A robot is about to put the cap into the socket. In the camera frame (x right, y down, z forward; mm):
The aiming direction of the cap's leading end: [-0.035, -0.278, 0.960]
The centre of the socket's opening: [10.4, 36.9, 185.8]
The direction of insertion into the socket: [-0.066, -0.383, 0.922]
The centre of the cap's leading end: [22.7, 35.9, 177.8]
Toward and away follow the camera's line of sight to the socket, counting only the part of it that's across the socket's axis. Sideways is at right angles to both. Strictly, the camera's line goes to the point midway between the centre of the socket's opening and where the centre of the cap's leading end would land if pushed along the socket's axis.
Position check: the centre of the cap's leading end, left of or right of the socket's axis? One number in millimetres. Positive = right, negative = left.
12.5
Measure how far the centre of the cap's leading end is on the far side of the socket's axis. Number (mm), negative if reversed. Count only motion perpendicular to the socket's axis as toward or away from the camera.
-0.9
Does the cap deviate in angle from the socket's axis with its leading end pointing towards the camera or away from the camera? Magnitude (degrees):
6.6 deg away
